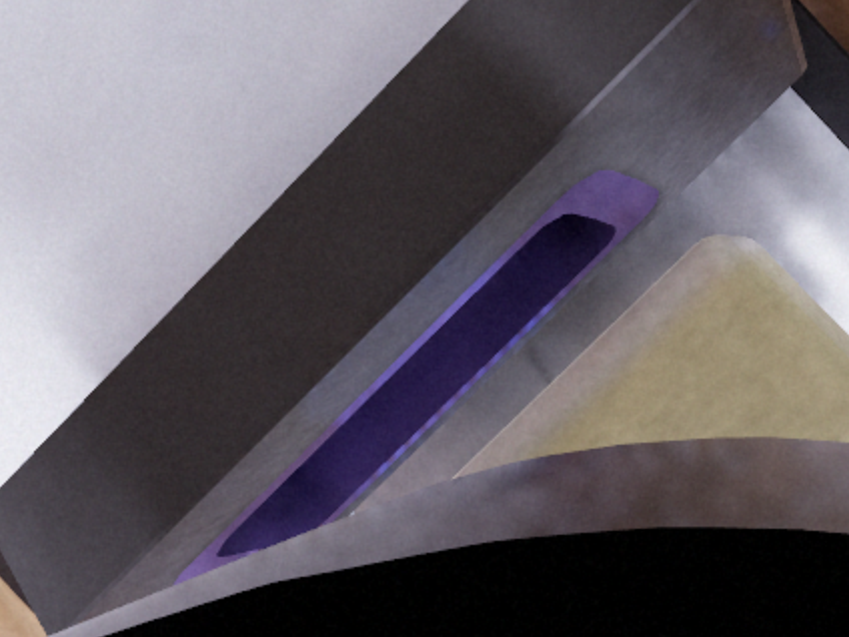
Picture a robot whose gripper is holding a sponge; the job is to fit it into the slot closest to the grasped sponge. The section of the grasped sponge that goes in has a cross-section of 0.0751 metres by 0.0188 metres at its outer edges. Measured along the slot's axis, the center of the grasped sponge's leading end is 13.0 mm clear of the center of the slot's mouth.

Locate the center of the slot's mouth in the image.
x=421, y=389

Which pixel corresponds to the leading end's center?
x=561, y=382

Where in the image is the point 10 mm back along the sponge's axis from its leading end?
x=602, y=429

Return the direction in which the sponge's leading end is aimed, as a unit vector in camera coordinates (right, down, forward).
[-0.65, -0.72, 0.25]

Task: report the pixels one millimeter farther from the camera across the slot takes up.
2.5

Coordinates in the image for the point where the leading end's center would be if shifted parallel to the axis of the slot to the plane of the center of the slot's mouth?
x=511, y=324

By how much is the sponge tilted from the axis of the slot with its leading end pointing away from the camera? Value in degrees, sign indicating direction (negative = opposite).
-5

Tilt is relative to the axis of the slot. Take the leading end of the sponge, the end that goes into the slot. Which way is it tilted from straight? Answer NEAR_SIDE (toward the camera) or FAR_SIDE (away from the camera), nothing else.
NEAR_SIDE

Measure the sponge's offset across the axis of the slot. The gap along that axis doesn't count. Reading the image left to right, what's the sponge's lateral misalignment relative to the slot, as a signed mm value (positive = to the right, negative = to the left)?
+17.7 mm

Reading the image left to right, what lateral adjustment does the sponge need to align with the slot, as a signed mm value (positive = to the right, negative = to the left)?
-17.7 mm

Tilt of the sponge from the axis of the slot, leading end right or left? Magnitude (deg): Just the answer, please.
Left, 1 deg
